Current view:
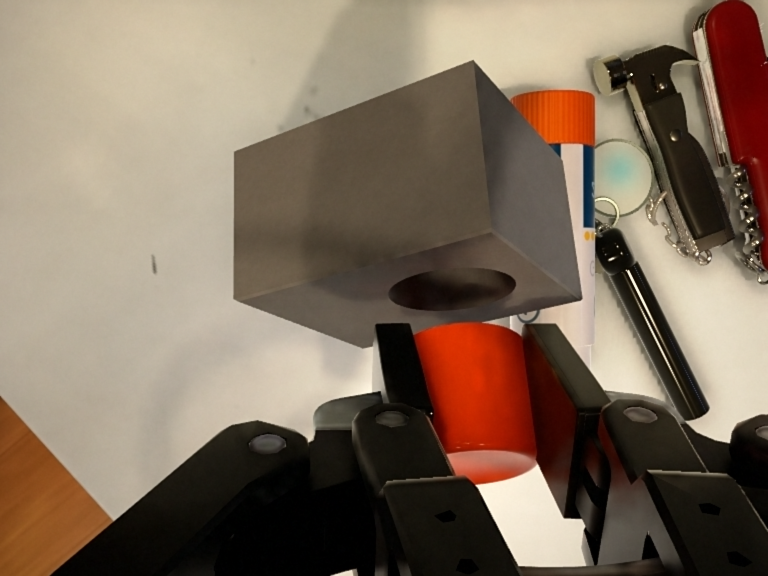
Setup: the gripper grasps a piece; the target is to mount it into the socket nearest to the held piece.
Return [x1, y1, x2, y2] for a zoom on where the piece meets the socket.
[310, 190, 690, 570]
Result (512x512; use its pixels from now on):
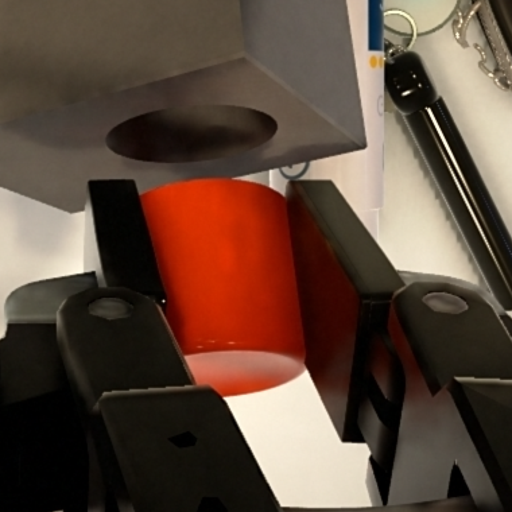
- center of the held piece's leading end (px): [201, 216]
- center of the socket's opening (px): [191, 135]
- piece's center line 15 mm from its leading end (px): [211, 308]
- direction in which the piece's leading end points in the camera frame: [-0.05, -0.88, 0.48]
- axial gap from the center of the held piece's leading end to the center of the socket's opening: 14.8 mm
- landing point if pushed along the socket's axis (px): [193, 126]
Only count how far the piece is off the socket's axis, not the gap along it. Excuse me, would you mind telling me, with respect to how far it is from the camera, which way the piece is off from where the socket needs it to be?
Too near the camera
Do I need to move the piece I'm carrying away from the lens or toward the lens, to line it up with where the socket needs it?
I need to move it away from the lens.
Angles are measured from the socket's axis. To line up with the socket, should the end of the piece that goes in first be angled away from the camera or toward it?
toward
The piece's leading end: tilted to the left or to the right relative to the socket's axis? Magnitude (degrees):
1 degree left
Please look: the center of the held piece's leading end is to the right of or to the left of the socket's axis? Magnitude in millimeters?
0.5 mm right
